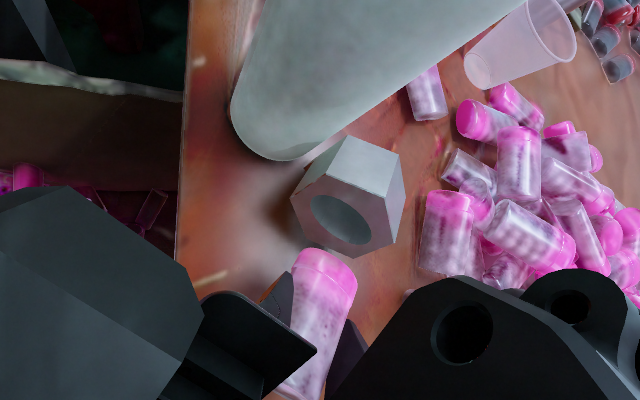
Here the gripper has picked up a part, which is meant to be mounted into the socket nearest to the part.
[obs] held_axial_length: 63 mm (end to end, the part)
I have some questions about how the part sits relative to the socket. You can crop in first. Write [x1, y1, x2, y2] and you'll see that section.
[140, 70, 470, 400]
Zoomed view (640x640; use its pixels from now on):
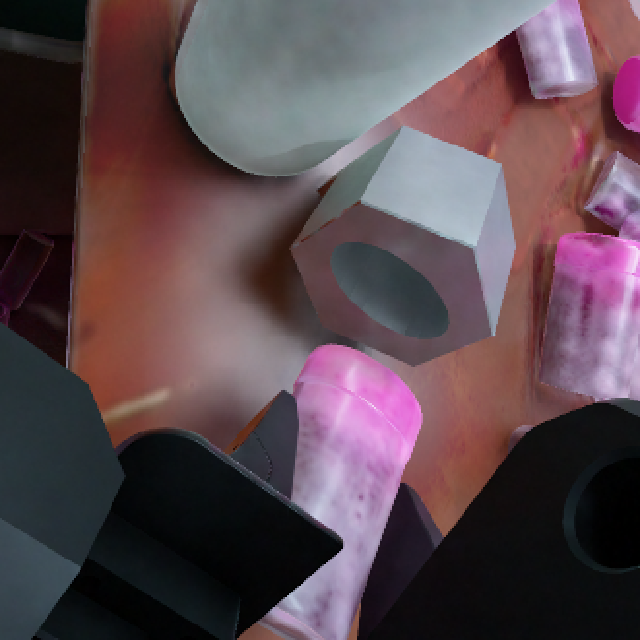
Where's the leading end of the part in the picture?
[370, 378]
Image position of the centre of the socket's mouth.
[389, 292]
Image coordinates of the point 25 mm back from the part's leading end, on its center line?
[337, 457]
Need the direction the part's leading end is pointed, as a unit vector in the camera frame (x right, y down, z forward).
[0.35, -0.65, 0.67]
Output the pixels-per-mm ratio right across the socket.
3.5
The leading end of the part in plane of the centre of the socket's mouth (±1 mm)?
no
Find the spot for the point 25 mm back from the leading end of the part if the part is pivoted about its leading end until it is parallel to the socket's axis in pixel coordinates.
[338, 455]
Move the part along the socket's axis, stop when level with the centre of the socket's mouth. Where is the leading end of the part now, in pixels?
[391, 328]
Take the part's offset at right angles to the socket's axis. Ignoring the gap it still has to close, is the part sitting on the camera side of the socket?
No
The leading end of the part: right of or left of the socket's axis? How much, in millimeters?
4.5 mm right
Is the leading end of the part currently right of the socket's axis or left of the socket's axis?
right
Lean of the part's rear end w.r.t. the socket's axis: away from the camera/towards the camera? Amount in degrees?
3° away
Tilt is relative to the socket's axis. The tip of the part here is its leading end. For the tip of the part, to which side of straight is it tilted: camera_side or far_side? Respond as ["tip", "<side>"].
["tip", "camera_side"]
